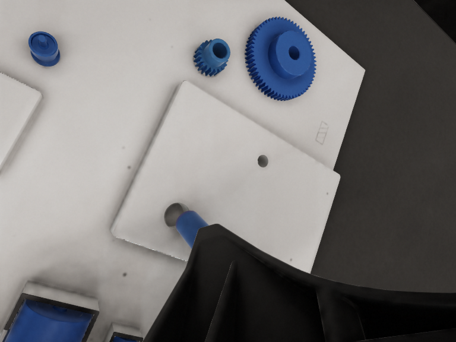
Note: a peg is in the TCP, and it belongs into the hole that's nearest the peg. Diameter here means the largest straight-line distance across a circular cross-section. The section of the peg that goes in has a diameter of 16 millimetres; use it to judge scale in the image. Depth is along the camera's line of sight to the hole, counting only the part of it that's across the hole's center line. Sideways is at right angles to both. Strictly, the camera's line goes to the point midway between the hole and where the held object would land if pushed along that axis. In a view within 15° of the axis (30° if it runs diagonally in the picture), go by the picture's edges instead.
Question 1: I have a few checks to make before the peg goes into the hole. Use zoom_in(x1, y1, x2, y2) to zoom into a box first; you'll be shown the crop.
zoom_in(140, 180, 240, 280)
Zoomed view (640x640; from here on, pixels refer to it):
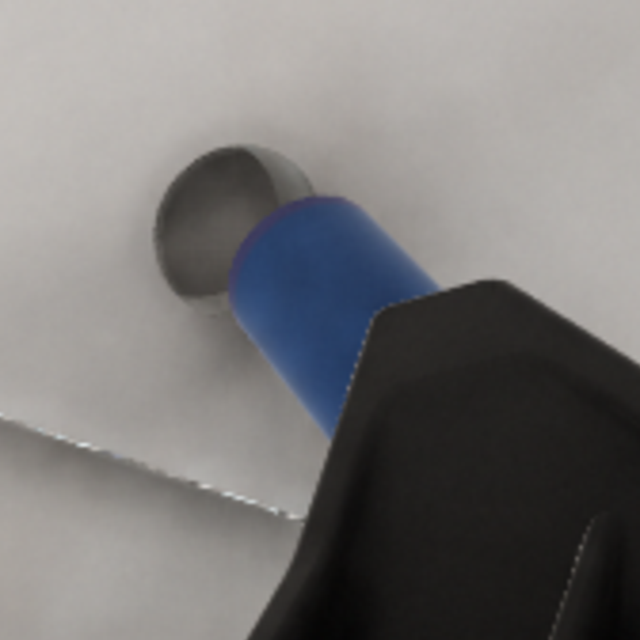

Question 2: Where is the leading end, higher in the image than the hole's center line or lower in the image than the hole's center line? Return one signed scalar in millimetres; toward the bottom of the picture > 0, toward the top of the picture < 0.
1.2

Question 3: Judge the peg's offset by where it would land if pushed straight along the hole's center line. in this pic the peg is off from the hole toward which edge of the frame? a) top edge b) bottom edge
b

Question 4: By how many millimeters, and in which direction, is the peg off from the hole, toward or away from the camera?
5.1 mm away from the camera

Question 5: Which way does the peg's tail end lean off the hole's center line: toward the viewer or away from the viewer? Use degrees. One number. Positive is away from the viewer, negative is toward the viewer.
13

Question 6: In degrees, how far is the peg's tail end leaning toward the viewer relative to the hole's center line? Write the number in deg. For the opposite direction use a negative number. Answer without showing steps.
-13

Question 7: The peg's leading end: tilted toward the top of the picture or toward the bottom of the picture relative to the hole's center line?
Up

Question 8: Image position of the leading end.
(305, 269)

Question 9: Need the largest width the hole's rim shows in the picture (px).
174

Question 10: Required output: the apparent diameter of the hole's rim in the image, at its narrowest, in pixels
162

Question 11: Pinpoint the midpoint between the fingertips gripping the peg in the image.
(490, 358)

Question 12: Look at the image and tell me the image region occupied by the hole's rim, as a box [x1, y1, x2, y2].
[156, 145, 321, 316]

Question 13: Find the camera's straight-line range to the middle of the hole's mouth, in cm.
19.5 cm

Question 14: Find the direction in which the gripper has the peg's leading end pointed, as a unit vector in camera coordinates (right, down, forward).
[-0.50, -0.32, 0.81]

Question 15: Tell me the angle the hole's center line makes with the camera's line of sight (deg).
18

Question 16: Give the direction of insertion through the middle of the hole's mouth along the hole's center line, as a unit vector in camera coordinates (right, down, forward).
[-0.45, 0.02, 0.89]

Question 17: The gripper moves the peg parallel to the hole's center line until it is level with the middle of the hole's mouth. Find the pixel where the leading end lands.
(281, 260)

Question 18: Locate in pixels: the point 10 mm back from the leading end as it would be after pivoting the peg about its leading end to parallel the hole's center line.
(341, 283)

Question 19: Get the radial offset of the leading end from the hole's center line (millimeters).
5.2
